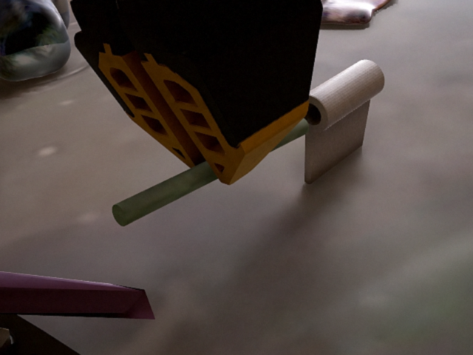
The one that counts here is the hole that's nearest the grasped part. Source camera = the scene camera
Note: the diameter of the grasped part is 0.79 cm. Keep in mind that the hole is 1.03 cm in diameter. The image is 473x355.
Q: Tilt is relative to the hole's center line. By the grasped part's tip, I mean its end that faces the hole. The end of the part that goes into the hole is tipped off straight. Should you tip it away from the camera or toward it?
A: toward

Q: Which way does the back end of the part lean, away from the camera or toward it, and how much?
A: Toward the camera, 4 degrees.

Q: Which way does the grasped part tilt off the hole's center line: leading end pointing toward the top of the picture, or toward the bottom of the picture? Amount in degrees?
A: 5° down

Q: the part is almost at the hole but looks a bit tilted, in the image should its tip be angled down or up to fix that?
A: its tip should be angled up.
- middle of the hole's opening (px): (311, 114)
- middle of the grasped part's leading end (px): (301, 125)
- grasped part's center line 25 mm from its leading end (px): (262, 144)
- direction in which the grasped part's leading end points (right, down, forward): [0.69, -0.36, 0.62]
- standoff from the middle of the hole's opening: 7.9 mm
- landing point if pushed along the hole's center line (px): (313, 118)
